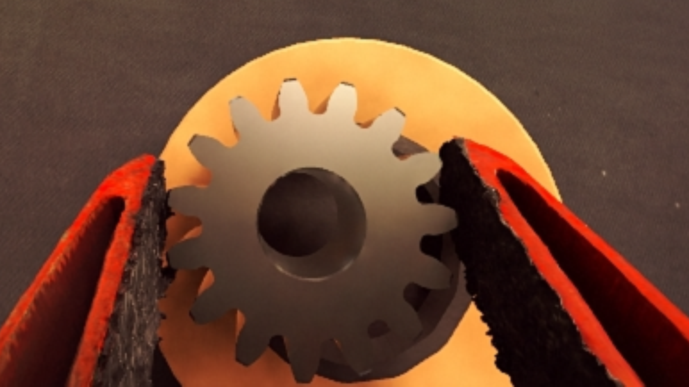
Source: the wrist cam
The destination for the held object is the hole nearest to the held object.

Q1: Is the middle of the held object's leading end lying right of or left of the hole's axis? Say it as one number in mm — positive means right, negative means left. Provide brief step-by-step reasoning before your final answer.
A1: Leading end at [296, 213], hole at [349, 247]
Gap along the axis ≈ 9.0 mm
Pushed straight in, it lands at [296, 210]
Its miss has a component of 52.0 px left
Scale that way ≈ 5.08 px/mm
Offset = 52.0 / 5.08 = 10.2 mm
Answer: -10.2

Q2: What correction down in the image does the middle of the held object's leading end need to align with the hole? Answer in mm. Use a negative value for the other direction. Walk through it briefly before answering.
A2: Leading end at [296, 213], hole at [349, 247]
Gap along the axis ≈ 9.0 mm
Pushed straight in, it lands at [296, 210]
Its miss has a component of 36.2 px up in the image
Scale that way ≈ 5.21 px/mm
Offset = 36.2 / 5.21 = 6.9 mm
Answer: 6.9

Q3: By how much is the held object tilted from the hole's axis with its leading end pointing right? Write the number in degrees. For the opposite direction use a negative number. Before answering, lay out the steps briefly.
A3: Leading end at [296, 213]
20 mm back along its center line: [307, 220]
If it were straight, that would be at [296, 223]
The difference has a component of 11.8 px right
At about 6.64 px/mm, that's 11.8 / 6.64 = 1.8 mm
Its rear end leans asin(1.8 / 20) = 5° that way, so its leading end points left
Answer: -5

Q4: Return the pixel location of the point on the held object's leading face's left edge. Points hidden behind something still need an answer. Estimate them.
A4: [181, 213]

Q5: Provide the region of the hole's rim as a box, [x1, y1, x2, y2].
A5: [241, 137, 460, 363]

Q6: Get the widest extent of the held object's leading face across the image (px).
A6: 235

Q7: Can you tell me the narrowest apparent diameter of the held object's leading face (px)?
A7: 226

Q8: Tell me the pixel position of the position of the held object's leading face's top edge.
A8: [294, 99]

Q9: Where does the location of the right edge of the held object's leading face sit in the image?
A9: [410, 213]
